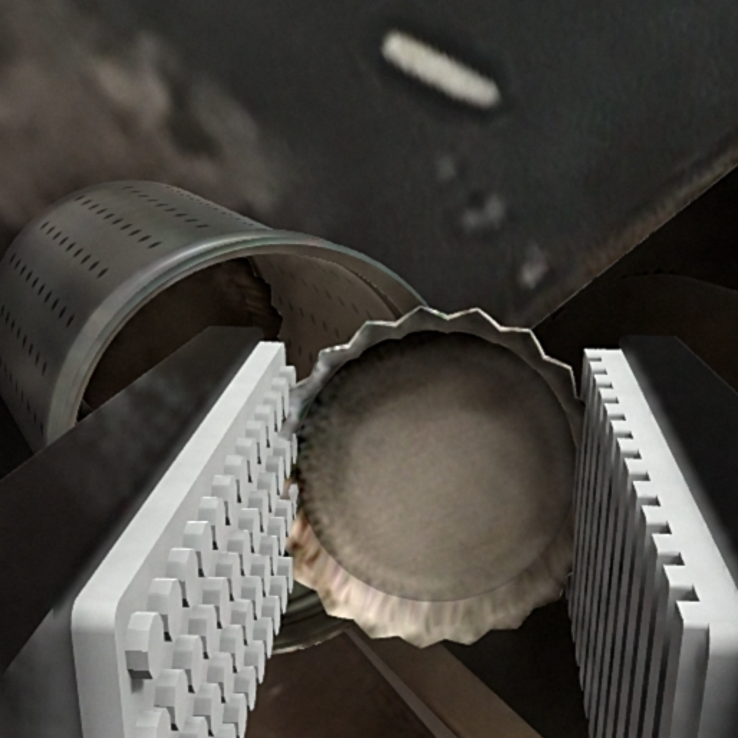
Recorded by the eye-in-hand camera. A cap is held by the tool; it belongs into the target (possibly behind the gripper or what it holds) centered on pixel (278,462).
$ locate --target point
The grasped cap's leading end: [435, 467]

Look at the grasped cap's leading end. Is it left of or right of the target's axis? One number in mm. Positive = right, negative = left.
+12.6

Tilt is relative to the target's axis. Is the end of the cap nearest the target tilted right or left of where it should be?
right

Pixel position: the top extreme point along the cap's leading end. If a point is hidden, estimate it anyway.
[438, 319]

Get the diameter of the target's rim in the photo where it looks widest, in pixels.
421 px

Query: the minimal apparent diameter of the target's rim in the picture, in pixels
381 px

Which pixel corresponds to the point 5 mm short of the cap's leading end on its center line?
[433, 484]

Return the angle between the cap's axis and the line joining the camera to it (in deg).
16.9 degrees

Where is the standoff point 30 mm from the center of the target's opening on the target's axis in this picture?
[427, 599]

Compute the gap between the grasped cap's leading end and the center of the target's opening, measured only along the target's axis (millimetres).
5.4 mm

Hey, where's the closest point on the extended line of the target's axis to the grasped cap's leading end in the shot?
[299, 482]

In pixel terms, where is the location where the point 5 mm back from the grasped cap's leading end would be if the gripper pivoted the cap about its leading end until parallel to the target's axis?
[461, 485]

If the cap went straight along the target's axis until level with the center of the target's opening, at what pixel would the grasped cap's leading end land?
[408, 449]
